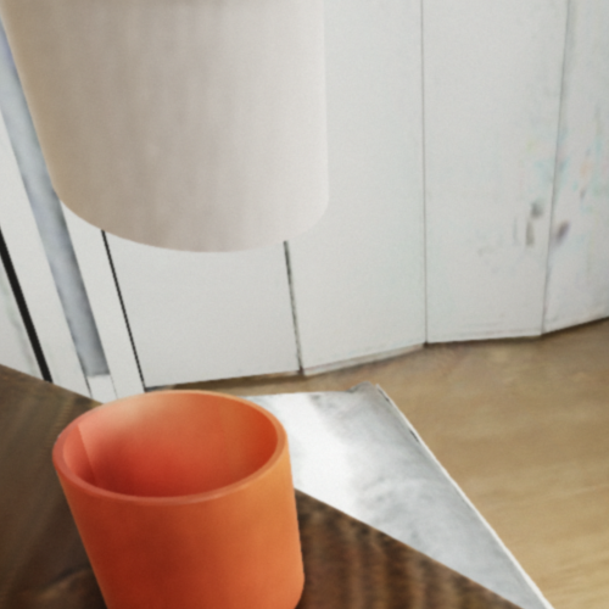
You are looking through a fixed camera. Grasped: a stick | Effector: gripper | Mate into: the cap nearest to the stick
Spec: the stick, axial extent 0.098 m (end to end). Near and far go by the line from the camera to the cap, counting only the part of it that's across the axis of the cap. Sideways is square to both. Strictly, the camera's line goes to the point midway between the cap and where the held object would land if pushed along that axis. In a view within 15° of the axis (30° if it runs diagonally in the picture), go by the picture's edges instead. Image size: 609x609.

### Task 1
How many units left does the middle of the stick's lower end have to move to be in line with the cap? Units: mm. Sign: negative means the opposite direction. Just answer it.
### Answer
7.2
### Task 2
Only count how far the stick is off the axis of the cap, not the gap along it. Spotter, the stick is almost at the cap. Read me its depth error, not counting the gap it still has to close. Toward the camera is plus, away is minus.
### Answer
+9.1 mm
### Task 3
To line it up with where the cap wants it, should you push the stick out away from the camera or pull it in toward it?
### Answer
Push out
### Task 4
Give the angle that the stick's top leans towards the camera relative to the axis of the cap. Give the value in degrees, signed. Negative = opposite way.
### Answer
11.0
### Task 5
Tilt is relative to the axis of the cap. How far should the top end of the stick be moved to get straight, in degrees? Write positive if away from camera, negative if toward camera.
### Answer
+11.0°
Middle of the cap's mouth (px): [174, 440]
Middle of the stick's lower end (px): [196, 181]
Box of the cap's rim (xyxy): [63, 392, 278, 497]
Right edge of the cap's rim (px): [277, 431]
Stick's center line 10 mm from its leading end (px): [176, 58]
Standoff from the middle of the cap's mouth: 32.1 mm
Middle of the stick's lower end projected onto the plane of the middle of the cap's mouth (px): [247, 474]
